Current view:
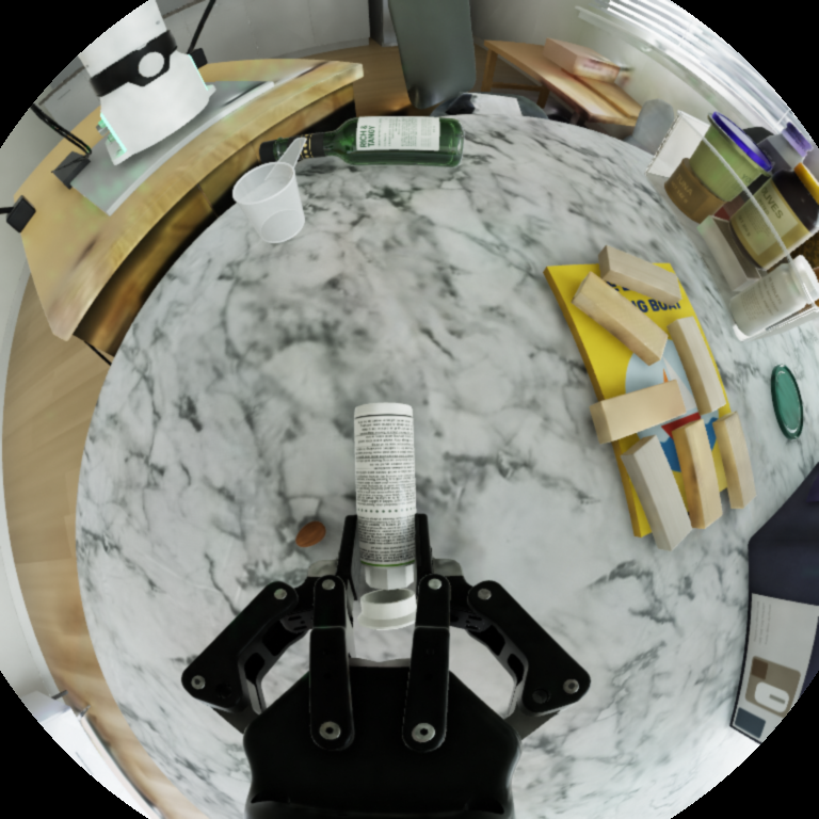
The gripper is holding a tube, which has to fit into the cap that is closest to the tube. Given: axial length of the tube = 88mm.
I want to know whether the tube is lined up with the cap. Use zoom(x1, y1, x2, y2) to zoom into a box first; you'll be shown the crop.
zoom(250, 440, 520, 710)
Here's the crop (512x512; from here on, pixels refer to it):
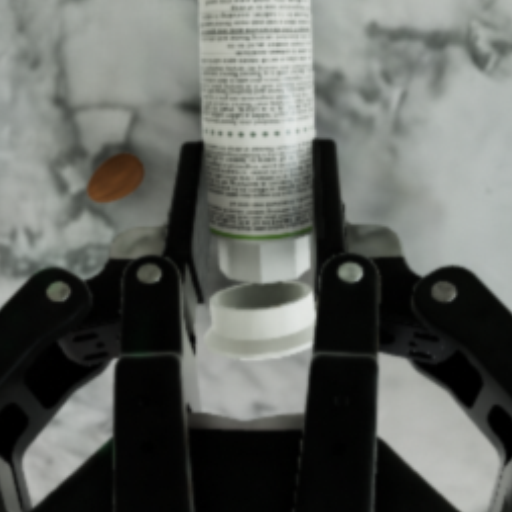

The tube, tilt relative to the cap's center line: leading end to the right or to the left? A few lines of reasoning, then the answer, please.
Leading end at (264, 268)
50 mm back along its center line: (256, 83)
If it were straight, that would be at (241, 84)
The difference has a component of 15.1 px to the right
At about 3.83 px/mm, that's 15.1 / 3.83 = 3.9 mm
Its rear end leans asin(3.9 / 50) = 4° that way, so its leading end points to the left
=> Left

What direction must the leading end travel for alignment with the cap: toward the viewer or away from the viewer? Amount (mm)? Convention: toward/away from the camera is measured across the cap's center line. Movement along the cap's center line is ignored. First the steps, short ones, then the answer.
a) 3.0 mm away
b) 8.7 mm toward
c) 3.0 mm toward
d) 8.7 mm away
Leading end at (264, 268), cap at (260, 294)
Gap along the axis ≈ 10.0 mm
Pushed straight in, it lands at (269, 303)
Its miss has a component of 9.1 px toward the viewer
Scale that way ≈ 1.05 px/mm
Offset = 9.1 / 1.05 = 8.7 mm
=> d
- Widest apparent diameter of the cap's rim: 89 px
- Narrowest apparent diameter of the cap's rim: 25 px
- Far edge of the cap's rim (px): (259, 283)
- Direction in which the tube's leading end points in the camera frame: [0.03, 0.99, -0.16]
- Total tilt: 7 deg
